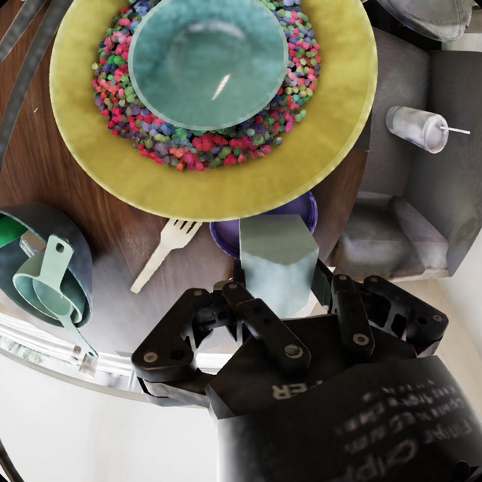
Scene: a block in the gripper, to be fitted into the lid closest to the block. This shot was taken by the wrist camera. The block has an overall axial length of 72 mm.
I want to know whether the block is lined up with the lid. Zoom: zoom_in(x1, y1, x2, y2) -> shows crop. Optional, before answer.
zoom_in(130, 160, 370, 400)
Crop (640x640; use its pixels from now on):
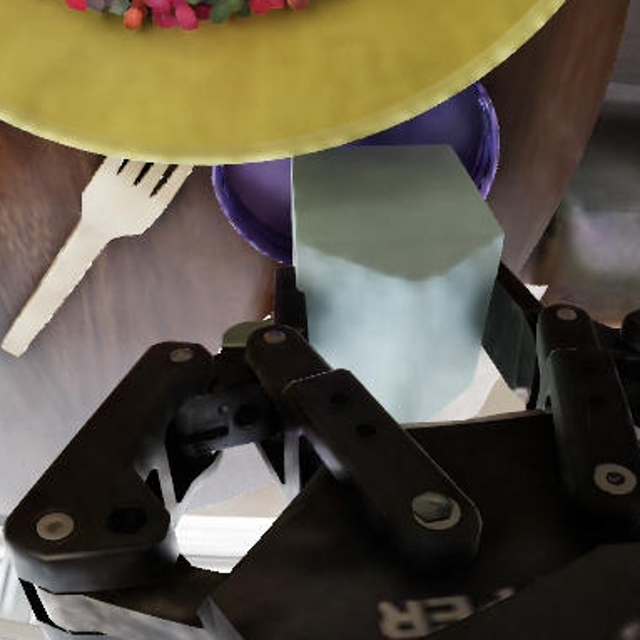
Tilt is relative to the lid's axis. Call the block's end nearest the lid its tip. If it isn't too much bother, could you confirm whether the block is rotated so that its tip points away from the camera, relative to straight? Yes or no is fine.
Yes
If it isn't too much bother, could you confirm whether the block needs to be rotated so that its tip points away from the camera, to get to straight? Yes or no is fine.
No
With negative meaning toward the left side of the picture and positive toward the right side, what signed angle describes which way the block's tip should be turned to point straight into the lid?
+2°
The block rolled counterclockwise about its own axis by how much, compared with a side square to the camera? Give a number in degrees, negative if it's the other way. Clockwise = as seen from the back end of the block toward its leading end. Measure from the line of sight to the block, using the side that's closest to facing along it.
-16
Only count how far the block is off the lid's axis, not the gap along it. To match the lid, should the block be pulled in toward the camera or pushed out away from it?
Pulled in
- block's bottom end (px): [368, 216]
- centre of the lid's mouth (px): [358, 167]
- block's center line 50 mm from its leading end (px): [394, 311]
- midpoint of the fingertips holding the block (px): [385, 288]
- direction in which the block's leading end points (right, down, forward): [-0.04, -0.49, 0.87]
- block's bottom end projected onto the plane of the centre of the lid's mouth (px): [367, 208]
